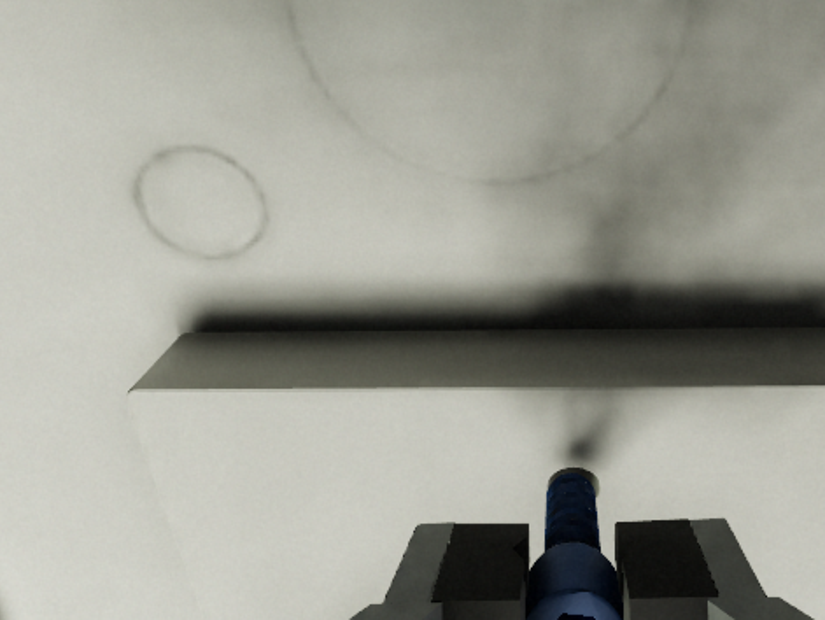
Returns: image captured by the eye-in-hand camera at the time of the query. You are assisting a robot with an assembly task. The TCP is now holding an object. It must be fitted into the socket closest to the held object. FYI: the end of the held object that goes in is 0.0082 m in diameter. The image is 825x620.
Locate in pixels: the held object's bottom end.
(570, 496)

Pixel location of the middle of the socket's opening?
(573, 488)

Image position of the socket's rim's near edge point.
(573, 469)

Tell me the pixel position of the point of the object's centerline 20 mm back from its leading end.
(571, 590)

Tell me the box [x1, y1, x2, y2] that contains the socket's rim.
[548, 469, 599, 506]

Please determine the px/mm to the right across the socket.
5.7

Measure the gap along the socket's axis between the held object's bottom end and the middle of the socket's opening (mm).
4.5 mm

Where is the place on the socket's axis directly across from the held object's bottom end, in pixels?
(574, 513)

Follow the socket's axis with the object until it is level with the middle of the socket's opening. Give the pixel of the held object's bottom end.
(570, 471)

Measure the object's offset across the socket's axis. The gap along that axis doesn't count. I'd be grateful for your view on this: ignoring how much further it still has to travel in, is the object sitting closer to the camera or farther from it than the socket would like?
closer

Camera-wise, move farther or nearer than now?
Farther

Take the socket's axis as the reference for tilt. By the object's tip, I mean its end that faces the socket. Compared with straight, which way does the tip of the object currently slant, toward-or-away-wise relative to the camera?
Away from the camera

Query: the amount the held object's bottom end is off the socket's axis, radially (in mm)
4.1 mm
